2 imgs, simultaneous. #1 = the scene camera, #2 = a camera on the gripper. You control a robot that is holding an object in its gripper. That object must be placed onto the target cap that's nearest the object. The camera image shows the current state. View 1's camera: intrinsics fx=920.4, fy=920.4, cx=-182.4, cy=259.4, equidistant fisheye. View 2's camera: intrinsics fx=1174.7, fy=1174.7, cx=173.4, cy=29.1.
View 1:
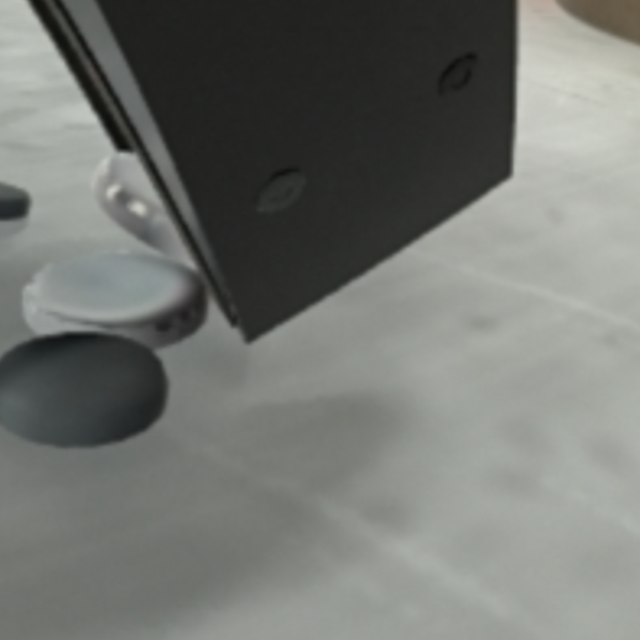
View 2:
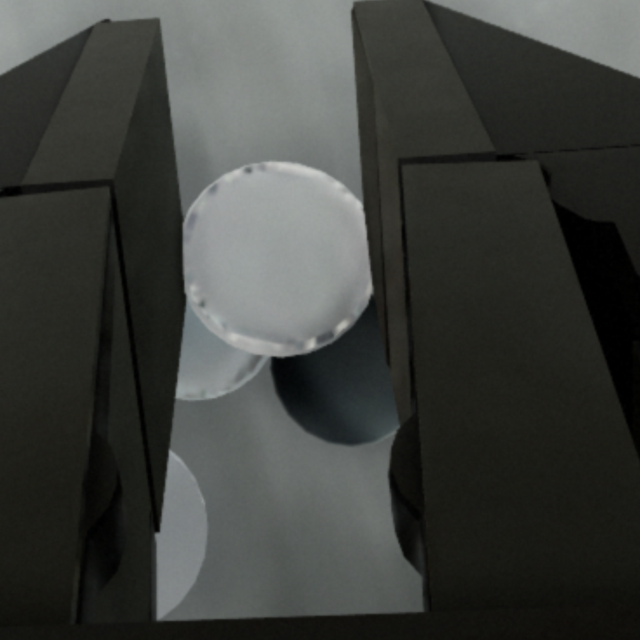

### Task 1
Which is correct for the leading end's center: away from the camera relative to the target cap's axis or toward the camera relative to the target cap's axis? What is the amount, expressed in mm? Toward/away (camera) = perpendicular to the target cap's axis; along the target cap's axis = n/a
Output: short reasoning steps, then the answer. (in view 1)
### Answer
Leading end at (190, 227), target cap at (116, 283)
Gap along the axis ≈ 9.5 mm
Pushed straight on, it lands at (188, 323)
Its miss has a component of 39.5 px toward the camera
Scale that way ≈ 4.57 px/mm
Offset = 39.5 / 4.57 = 8.6 mm
=> Toward, 8.6 mm
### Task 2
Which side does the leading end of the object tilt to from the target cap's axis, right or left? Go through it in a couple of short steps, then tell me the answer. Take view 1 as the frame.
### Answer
Leading end at (190, 227)
10 mm back along its center line: (235, 124)
If it were straight, that would be at (189, 116)
The difference has a component of 46.1 px right
At about 11.5 px/mm, that's 46.1 / 11.5 = 4.0 mm
Its tail end leans asin(4.0 / 10) = 24° that way, so its leading end points left
=> Left
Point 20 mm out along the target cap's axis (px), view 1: (108, 89)
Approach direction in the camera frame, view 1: [0.15, 0.92, 0.37]
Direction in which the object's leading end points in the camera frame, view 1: [-0.25, 0.85, 0.46]
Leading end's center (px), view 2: (277, 259)
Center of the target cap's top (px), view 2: (190, 307)
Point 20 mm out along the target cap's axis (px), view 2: (159, 323)
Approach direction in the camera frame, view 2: [0.15, 0.16, 0.98]
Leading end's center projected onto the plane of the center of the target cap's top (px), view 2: (283, 256)
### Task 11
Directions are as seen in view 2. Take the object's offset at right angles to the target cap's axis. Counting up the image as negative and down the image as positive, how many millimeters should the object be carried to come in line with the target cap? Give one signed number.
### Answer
+5.3 mm
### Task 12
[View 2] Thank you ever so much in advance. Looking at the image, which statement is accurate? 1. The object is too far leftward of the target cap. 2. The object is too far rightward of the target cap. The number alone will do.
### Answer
2
